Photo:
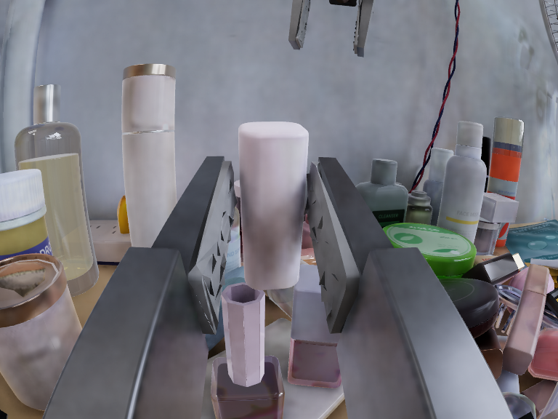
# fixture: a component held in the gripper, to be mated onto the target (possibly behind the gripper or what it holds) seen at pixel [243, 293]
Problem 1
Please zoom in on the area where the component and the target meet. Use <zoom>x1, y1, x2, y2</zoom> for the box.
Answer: <zoom>140, 40, 420, 320</zoom>
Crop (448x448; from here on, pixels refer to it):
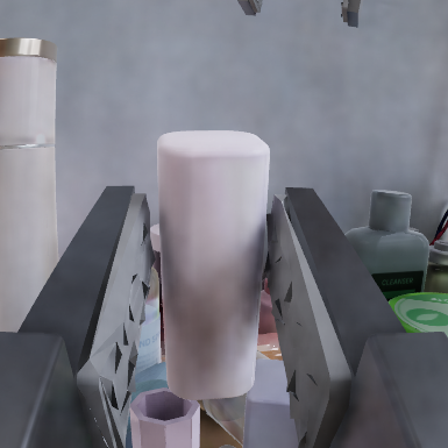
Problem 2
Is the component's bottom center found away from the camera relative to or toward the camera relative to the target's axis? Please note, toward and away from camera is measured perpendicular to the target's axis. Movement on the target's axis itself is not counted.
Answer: toward
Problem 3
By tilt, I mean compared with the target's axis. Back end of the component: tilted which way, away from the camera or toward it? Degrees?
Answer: Toward the camera, 11°
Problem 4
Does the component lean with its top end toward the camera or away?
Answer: toward
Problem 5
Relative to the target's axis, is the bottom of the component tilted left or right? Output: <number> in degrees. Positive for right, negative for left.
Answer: 1
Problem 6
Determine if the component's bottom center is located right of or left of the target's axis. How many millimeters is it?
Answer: right, 9 mm
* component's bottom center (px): (209,371)
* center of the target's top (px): (164,405)
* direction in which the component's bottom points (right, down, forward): [-0.02, 0.89, 0.45]
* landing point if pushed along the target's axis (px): (208,411)
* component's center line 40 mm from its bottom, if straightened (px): (214,154)
